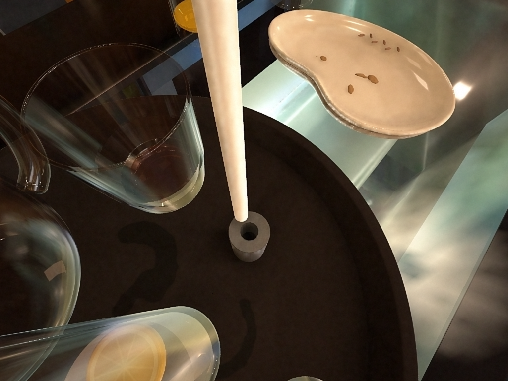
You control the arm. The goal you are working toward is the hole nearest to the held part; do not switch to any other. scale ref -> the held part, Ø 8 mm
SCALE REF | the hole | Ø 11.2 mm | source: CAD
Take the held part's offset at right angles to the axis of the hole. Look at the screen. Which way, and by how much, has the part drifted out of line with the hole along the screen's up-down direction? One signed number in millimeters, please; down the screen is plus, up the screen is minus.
-7.8 mm

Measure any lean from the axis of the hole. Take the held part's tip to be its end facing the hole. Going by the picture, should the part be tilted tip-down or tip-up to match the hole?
tip-up

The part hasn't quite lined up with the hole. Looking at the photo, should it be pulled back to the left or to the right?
It should be pulled back to the right.
